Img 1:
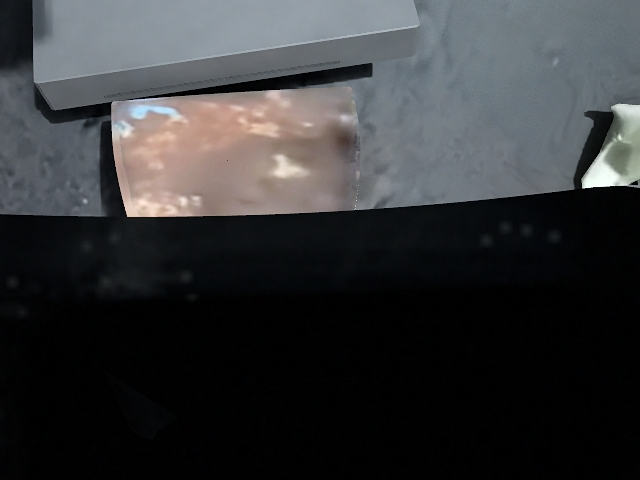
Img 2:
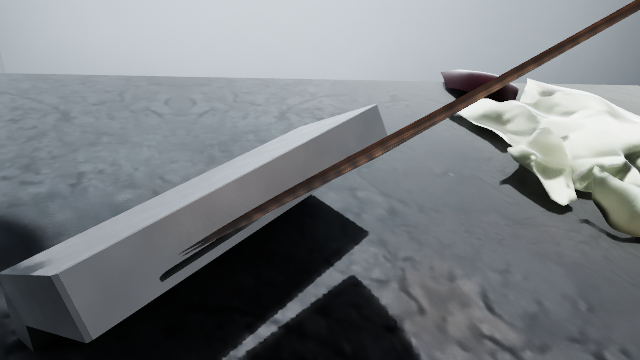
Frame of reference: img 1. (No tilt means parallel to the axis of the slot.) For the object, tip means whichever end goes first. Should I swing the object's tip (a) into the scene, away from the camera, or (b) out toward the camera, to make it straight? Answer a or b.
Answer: b

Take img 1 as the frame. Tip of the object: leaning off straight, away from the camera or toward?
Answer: Away

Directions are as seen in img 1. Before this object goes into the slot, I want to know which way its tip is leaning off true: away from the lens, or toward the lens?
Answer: Away from the lens

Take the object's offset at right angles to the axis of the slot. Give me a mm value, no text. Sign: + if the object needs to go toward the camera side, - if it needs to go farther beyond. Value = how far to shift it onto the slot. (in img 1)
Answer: -0.7

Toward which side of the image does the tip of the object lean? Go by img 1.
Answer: Right

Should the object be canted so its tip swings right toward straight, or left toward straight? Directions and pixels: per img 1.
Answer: Left

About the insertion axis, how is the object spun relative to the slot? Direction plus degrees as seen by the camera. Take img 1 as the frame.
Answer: CW 5°

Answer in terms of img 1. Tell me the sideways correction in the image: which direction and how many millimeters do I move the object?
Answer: Left, 2.7 mm

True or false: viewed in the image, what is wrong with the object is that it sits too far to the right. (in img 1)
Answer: True
